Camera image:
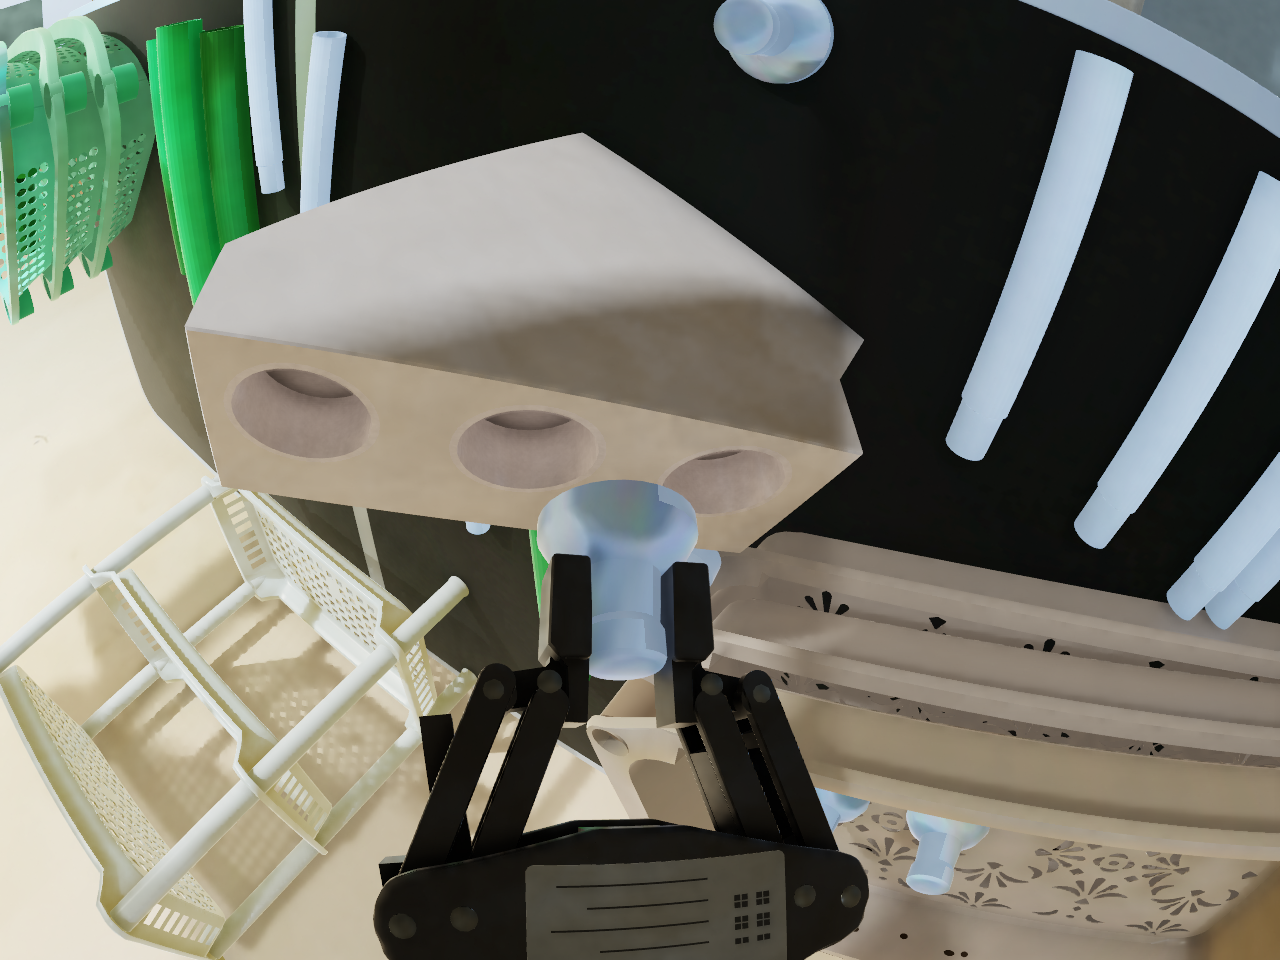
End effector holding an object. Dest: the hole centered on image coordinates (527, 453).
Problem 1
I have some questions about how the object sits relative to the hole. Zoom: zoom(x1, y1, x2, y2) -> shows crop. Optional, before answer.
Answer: zoom(370, 310, 860, 800)
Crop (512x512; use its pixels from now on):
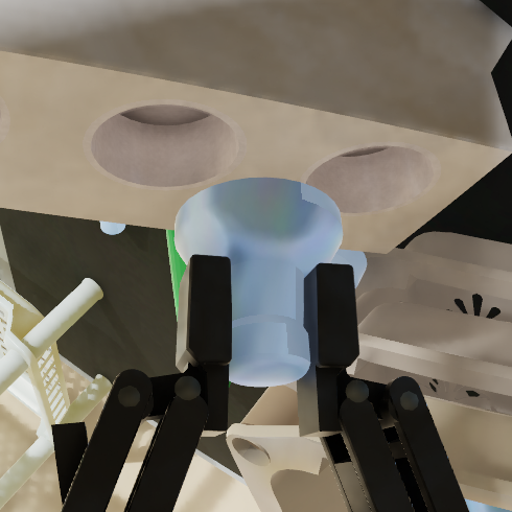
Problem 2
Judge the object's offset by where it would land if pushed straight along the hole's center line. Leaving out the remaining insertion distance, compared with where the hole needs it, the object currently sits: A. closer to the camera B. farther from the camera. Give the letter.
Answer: A
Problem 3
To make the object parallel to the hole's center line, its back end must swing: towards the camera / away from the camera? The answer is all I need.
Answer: away
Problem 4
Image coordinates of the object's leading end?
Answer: (258, 226)
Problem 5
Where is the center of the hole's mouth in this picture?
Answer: (164, 149)
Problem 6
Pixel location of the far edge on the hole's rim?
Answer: (169, 186)
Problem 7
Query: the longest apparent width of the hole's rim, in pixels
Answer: 148 px
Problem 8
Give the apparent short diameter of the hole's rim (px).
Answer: 82 px
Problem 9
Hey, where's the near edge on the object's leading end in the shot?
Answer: (262, 177)
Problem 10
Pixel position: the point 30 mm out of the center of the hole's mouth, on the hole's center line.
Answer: (164, 264)
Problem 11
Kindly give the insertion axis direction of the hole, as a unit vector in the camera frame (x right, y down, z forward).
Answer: [-0.09, -0.86, 0.51]
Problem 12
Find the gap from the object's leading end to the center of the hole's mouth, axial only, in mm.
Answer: 26 mm
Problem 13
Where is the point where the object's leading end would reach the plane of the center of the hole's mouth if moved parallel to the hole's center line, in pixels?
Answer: (250, 126)
